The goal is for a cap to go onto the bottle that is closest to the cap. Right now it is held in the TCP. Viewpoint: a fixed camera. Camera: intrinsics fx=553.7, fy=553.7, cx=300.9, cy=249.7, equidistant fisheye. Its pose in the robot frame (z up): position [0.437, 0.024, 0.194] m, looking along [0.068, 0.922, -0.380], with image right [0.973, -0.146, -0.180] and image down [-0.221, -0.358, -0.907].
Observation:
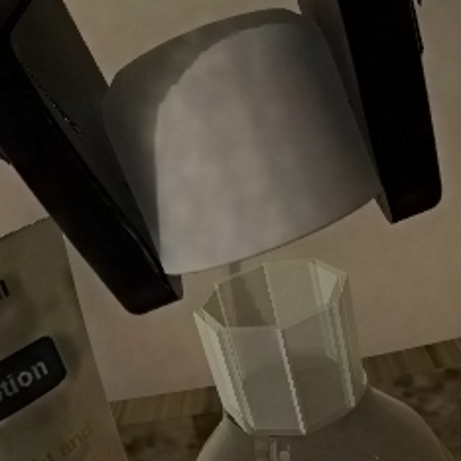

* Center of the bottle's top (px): (270, 291)
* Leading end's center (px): (270, 223)
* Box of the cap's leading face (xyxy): [161, 179, 384, 277]
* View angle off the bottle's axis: 64°
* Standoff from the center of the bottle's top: 14 mm
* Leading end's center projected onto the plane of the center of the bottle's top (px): (291, 321)
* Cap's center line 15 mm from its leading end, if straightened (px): (244, 100)
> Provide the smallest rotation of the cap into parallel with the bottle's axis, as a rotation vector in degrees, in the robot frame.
[8, 9, 0]
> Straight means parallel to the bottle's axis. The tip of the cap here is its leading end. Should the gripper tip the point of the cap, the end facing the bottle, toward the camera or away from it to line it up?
Away from it
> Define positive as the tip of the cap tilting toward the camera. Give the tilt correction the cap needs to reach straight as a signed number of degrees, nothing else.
-8
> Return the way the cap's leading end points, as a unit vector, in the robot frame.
[0.16, -0.15, -0.98]
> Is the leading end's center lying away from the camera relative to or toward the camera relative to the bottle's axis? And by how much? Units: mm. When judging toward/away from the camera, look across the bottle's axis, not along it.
Toward, 10 mm
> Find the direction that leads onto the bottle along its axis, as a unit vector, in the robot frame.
[0.00, 0.00, -1.00]
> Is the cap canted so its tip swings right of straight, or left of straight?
Right
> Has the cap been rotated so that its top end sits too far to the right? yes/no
no
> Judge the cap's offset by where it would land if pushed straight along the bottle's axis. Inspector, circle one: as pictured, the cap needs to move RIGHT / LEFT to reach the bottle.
Left
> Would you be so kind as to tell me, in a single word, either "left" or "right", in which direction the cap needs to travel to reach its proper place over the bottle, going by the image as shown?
left
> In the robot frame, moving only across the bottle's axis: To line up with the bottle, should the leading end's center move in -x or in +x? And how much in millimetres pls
-x, 2 mm
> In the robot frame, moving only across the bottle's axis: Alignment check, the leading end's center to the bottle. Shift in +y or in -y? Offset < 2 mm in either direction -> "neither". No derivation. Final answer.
+y
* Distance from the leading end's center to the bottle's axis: 10 mm
